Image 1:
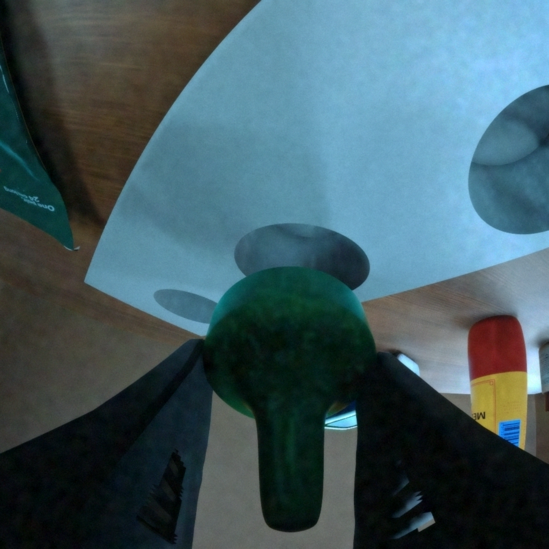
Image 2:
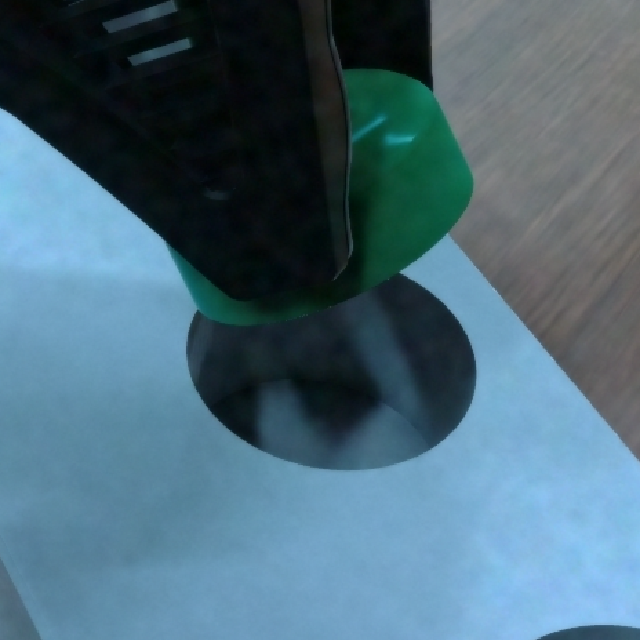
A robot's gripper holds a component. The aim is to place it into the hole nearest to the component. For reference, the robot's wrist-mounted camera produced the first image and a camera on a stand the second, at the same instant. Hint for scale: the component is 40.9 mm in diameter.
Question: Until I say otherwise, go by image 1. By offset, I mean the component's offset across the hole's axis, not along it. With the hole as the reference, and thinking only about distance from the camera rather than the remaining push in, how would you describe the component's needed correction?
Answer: Further from the camera
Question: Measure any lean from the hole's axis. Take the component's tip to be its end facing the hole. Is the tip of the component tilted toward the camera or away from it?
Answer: away
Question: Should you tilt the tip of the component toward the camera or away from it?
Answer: toward
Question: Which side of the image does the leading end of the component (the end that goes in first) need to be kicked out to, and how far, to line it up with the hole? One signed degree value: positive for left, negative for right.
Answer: -6°
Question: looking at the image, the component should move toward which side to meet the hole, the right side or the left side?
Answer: the right side
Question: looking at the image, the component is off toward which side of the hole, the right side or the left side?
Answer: the left side
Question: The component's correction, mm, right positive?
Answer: 1 mm
